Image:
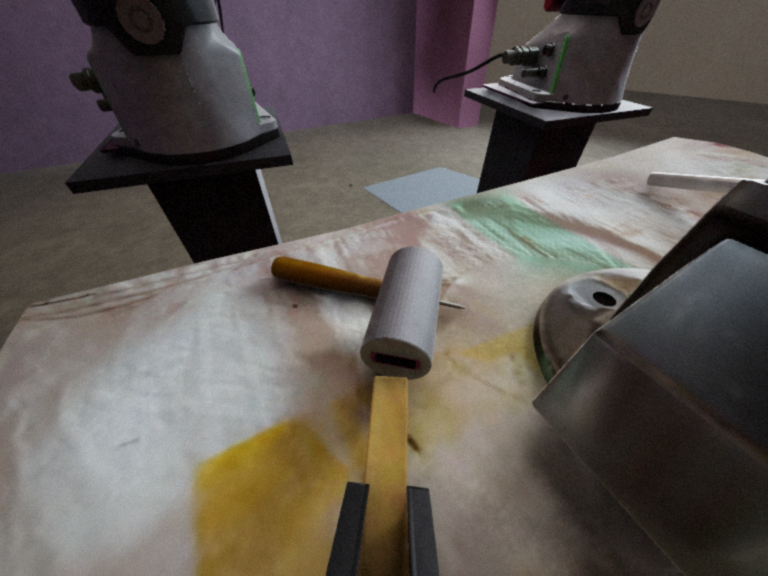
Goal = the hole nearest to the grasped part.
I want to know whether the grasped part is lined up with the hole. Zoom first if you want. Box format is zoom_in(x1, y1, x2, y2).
zoom_in(310, 290, 540, 520)
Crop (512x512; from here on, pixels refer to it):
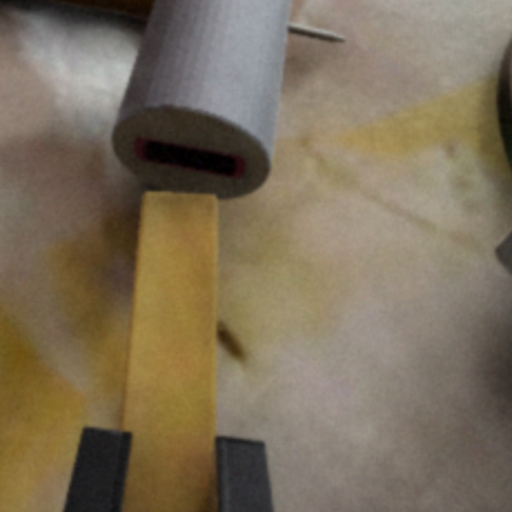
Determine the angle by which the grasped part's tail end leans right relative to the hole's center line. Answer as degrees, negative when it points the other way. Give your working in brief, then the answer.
Leading end at (180, 193)
30 mm back along its center line: (169, 386)
If it were straight, that would be at (139, 375)
The difference has a component of 32.6 px right
At about 6.69 px/mm, that's 32.6 / 6.69 = 4.9 mm
Its tail end leans asin(4.9 / 30) = 9° that way, so its leading end points left
So: 9
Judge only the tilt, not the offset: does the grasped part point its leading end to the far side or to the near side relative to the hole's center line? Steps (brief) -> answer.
If it were straight, the grasped part would be seen about 62° from end-on
It's seen about 70° from end-on
Its tail end leans 70 - 62 = 8° to the far side, so its leading end points to the near side
So: Near side
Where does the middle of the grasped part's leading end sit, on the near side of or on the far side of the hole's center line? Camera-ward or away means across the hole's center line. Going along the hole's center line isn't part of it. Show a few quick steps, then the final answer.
Leading end at (180, 193), hole at (188, 158)
Gap along the axis ≈ 8.6 mm
Pushed straight in, it lands at (189, 152)
Its miss has a component of 5.1 px to the near side
Scale that way ≈ 2.77 px/mm
Offset = 5.1 / 2.77 = 1.8 mm
So: Near side
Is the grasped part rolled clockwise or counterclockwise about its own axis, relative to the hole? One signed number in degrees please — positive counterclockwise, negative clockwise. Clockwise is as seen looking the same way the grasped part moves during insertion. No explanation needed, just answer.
-3
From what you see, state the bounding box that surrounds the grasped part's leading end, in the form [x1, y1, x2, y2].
[142, 187, 218, 199]
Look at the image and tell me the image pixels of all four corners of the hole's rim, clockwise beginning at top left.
(142, 139), (237, 157), (234, 176), (143, 158)
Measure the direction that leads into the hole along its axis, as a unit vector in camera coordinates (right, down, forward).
[0.22, -0.69, 0.69]
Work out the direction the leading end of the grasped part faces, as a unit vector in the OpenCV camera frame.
[0.07, -0.80, 0.59]
